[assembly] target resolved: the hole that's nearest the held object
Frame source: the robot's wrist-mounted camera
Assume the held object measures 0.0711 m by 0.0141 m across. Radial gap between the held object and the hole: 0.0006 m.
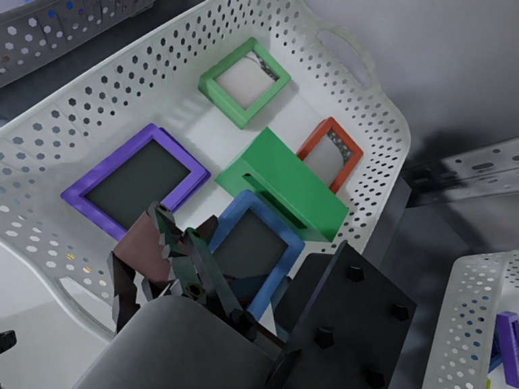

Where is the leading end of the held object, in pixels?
[275, 217]

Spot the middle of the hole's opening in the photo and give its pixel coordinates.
[275, 202]

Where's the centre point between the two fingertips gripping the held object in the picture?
[245, 254]

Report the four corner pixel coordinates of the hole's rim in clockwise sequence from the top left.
[241, 176], [248, 172], [308, 228], [298, 228]

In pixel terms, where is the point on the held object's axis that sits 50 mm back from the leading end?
[238, 267]

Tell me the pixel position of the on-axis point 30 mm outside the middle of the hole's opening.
[255, 230]

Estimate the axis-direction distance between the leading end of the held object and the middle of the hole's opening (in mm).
11 mm

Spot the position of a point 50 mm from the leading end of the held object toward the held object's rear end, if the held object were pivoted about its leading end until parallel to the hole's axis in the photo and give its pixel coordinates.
[240, 268]

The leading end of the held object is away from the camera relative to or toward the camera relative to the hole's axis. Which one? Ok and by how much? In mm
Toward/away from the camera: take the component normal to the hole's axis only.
Unclear from this view: somewhere between 7 mm toward and 3 mm away. A closer look or another angle would help.
